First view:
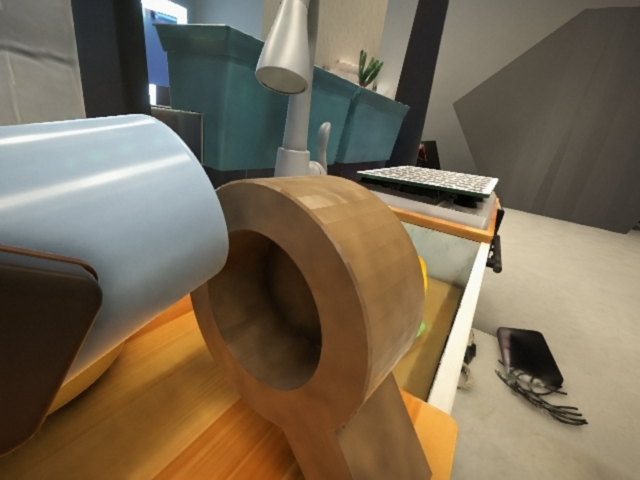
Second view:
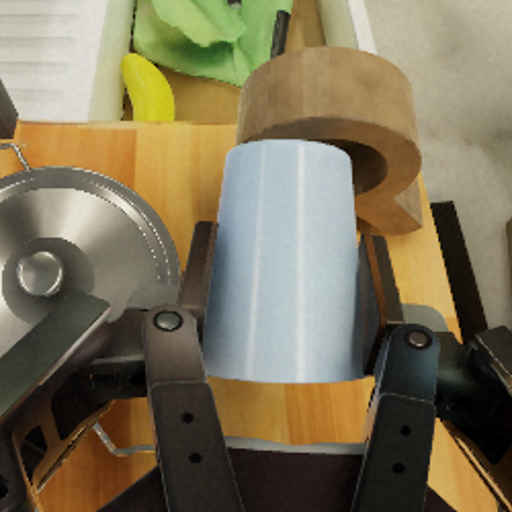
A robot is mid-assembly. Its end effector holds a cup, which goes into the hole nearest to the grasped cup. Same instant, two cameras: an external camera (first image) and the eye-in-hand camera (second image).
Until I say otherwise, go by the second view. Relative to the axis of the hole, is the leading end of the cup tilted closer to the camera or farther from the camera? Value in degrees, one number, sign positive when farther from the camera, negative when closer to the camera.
-15.2
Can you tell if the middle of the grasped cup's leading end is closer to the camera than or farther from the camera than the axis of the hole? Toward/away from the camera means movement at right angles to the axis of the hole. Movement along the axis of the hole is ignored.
closer
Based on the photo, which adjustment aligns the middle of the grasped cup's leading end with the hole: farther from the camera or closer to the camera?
farther
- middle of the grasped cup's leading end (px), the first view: (177, 200)
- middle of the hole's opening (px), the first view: (255, 311)
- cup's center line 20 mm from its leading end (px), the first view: (79, 238)
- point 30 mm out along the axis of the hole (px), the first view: (130, 372)
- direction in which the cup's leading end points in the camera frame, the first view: [0.61, -0.44, 0.66]
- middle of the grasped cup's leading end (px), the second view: (288, 157)
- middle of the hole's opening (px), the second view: (327, 172)
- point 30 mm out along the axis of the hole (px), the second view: (328, 249)
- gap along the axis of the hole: 11 mm
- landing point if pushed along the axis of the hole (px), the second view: (289, 126)
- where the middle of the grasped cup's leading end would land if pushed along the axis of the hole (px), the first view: (219, 196)
